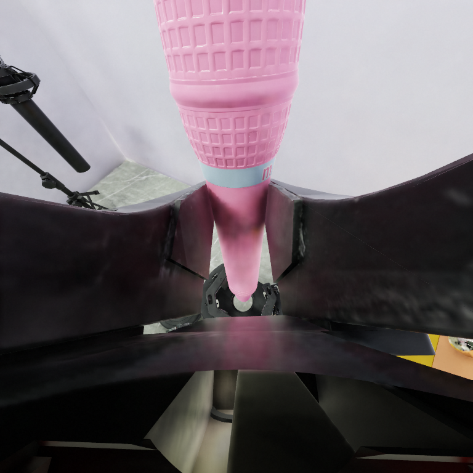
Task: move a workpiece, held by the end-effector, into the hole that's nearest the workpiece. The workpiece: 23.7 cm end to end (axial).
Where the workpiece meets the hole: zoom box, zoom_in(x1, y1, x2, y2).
zoom_in(190, 240, 290, 340)
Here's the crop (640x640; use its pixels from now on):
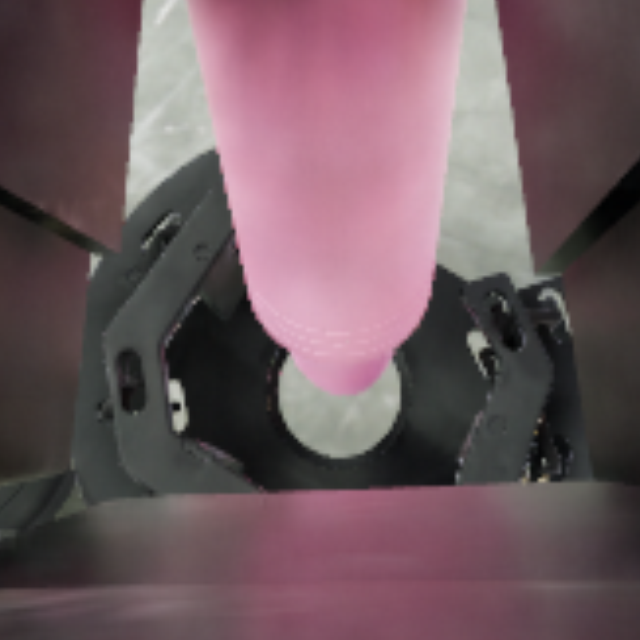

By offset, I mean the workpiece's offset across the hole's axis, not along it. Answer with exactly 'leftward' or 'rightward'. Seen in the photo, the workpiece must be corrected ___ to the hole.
leftward

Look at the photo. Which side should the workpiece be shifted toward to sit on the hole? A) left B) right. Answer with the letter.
A

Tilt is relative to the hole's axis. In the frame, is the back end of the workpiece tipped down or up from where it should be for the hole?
up

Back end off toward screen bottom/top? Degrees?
Toward screen top, 14°

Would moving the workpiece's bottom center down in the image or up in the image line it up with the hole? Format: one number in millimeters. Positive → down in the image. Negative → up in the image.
3

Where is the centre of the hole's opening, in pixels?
[337, 388]

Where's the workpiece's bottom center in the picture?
[343, 356]

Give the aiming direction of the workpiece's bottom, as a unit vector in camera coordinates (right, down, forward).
[0.05, 0.66, 0.75]

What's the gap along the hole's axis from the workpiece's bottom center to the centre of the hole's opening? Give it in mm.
Hard to tell when looking along the axis: about 14 to 40 mm. A side view would settle it.

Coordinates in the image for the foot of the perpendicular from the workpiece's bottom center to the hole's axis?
[334, 371]

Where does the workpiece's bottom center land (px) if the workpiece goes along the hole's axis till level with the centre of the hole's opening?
[345, 375]
